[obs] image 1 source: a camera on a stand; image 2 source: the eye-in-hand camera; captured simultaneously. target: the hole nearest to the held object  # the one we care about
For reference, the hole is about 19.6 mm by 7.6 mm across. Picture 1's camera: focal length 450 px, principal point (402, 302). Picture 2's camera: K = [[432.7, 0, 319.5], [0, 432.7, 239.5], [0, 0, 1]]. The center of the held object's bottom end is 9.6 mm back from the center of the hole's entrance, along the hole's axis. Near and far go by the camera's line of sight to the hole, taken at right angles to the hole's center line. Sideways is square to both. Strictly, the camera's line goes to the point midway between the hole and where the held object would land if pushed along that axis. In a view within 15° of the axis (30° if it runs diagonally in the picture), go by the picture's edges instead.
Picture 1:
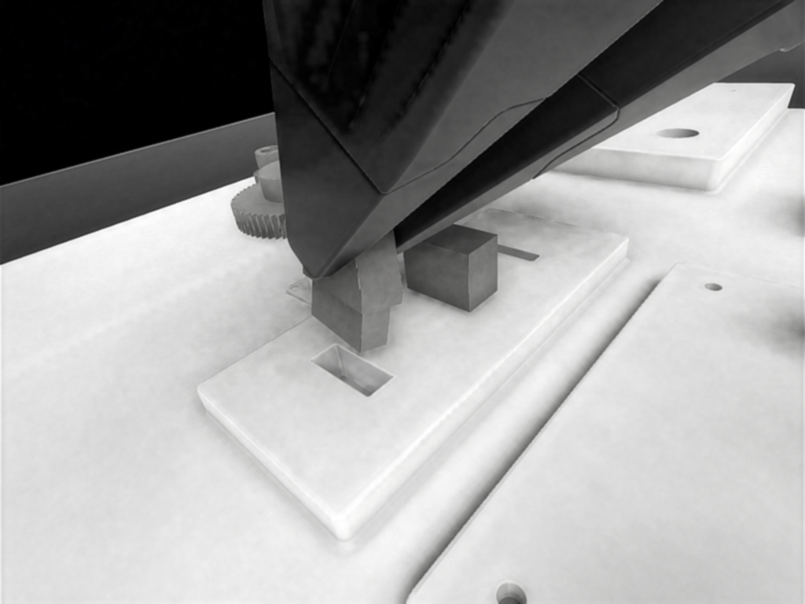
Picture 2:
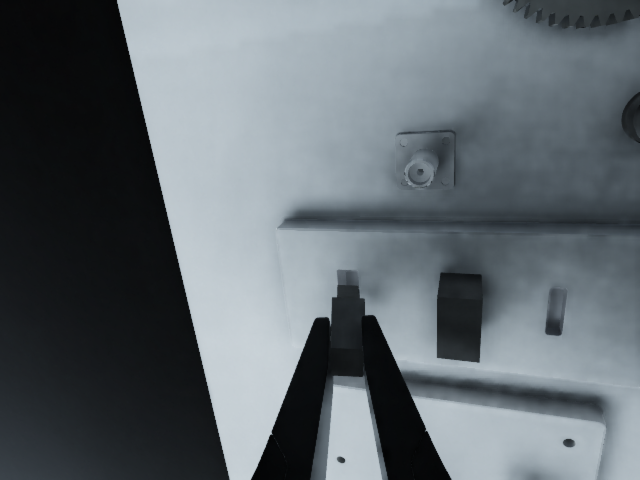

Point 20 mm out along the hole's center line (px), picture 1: (332, 290)
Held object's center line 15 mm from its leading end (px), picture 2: (346, 338)
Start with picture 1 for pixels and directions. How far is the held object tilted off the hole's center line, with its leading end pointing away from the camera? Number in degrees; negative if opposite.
-5.0
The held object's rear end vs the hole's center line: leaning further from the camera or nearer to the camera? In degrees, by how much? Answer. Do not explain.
Further, 5.0 degrees
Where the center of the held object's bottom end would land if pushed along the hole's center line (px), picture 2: (353, 295)
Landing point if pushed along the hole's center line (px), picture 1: (355, 363)
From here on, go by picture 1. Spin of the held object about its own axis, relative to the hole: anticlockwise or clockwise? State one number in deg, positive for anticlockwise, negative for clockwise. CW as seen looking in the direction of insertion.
-6.9
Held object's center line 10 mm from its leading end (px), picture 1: (350, 285)
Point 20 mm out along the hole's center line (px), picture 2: (333, 326)
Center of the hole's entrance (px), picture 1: (350, 367)
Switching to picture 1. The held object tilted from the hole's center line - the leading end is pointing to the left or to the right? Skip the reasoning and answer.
Left
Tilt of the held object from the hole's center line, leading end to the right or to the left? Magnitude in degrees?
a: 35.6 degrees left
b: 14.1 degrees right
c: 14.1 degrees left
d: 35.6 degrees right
c
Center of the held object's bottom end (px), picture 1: (347, 328)
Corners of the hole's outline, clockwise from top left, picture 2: (336, 269), (358, 270), (361, 320), (341, 318)
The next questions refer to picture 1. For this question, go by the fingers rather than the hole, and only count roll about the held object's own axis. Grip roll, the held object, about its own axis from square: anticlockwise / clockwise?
Clockwise
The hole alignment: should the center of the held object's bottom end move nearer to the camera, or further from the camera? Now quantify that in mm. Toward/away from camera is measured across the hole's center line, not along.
Nearer, 1 mm
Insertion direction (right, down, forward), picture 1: [0.11, 0.83, 0.54]
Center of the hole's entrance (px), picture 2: (349, 295)
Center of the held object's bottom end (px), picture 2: (346, 309)
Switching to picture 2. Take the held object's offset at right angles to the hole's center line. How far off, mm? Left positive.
-1 mm
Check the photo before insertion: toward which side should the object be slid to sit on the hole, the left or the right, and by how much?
The left, 1 mm
